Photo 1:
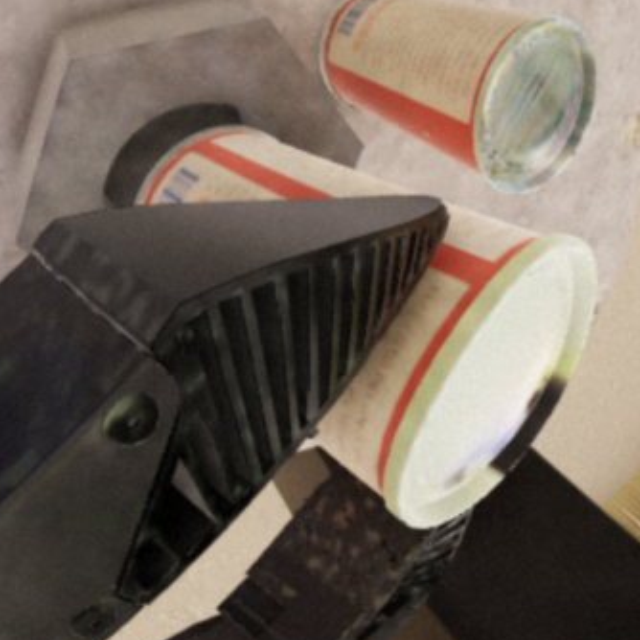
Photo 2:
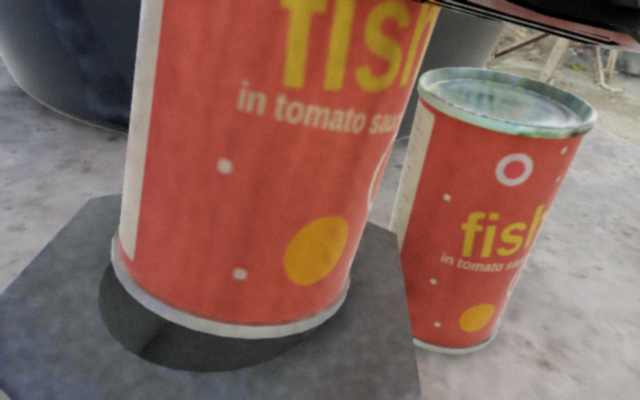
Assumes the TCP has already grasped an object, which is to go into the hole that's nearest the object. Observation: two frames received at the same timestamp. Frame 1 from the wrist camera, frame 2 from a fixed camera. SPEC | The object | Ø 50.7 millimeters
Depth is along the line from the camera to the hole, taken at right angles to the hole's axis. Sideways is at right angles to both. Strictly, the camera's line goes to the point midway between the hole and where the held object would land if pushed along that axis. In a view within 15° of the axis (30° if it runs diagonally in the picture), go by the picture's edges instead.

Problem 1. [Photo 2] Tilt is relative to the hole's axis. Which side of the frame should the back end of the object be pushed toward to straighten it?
Left
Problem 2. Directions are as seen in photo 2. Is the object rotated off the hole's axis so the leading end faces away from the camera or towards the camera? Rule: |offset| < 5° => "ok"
Towards
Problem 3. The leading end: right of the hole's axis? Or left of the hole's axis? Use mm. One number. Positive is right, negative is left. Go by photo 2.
3
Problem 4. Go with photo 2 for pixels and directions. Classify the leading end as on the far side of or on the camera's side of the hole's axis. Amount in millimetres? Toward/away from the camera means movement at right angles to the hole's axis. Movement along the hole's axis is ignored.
3 mm to the camera's side
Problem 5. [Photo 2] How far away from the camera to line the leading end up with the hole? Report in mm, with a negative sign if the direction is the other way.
3
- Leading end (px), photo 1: [221, 220]
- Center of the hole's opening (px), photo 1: [201, 197]
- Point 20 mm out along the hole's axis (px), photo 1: [225, 233]
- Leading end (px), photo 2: [237, 257]
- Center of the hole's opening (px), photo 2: [222, 275]
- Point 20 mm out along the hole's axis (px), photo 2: [220, 204]
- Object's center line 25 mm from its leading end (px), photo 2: [260, 153]
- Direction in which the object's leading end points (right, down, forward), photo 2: [-0.26, 0.88, 0.39]
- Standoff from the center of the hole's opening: 8 mm
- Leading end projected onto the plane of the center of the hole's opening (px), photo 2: [237, 283]
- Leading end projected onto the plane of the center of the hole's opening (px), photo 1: [212, 207]
